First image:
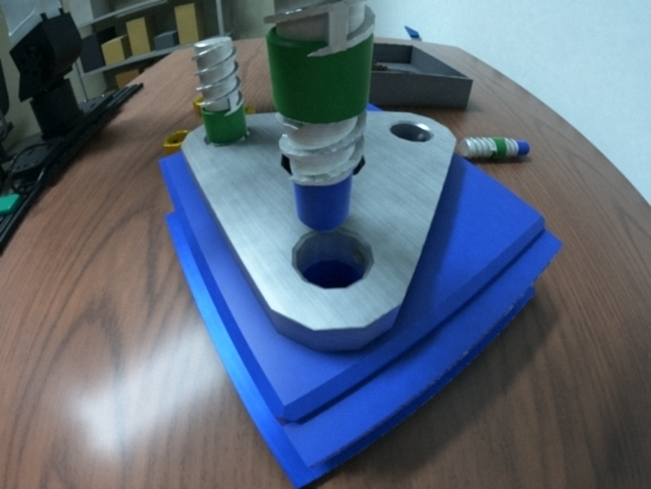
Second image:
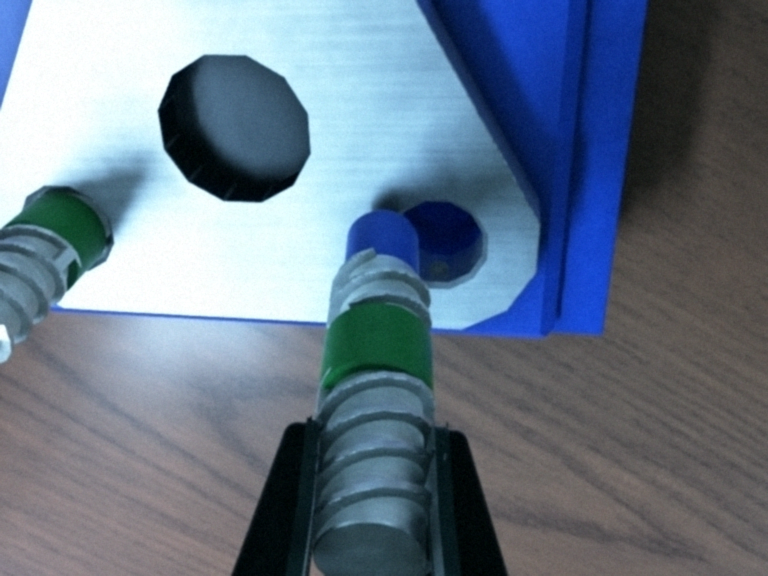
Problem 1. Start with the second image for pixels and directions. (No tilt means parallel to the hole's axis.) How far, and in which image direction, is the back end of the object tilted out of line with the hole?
7° to the right
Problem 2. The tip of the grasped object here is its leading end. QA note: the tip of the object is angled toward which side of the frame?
Left
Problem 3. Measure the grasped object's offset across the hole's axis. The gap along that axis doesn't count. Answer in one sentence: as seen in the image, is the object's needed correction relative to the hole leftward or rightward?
Its needed correction is rightward.
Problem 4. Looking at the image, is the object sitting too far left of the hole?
Yes
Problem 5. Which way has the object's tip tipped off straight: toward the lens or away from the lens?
Toward the lens, by 4°.
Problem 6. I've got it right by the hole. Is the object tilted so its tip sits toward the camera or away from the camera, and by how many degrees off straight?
Tip toward the camera, 4°
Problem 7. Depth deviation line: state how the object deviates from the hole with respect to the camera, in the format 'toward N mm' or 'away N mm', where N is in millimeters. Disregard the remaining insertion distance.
toward 1.9 mm
